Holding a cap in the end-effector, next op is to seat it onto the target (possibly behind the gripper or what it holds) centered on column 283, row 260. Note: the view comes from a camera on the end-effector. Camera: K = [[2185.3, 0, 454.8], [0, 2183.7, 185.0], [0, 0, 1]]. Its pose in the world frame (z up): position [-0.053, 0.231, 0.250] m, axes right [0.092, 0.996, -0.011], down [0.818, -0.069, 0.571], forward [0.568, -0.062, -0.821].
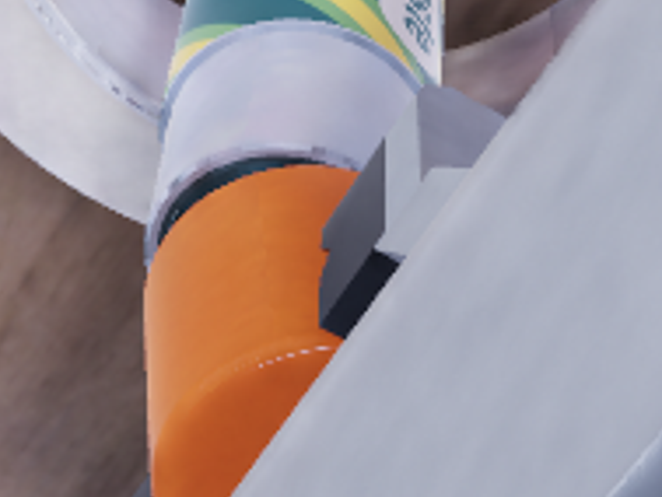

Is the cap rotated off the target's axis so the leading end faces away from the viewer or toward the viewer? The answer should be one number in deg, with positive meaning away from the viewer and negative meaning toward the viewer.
4
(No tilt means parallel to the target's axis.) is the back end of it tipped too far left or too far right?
right
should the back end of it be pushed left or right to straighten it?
left
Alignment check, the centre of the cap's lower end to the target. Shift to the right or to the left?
left
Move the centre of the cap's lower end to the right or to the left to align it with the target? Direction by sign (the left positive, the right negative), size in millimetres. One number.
1.9
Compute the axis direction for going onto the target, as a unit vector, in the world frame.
[0.00, 0.00, -1.00]
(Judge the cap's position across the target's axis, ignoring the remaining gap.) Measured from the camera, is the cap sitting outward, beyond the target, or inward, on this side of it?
Inward
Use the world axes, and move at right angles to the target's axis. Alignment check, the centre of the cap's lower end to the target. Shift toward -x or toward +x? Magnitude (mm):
0.3 mm +x
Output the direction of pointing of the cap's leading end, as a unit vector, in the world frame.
[0.03, -0.15, -0.99]
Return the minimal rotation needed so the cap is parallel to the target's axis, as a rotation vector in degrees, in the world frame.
[9, 2, 0]
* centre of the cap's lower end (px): [302, 297]
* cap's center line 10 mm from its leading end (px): [311, 368]
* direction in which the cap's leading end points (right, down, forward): [-0.13, -0.53, 0.84]
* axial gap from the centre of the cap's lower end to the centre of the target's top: 5.8 mm
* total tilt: 9°
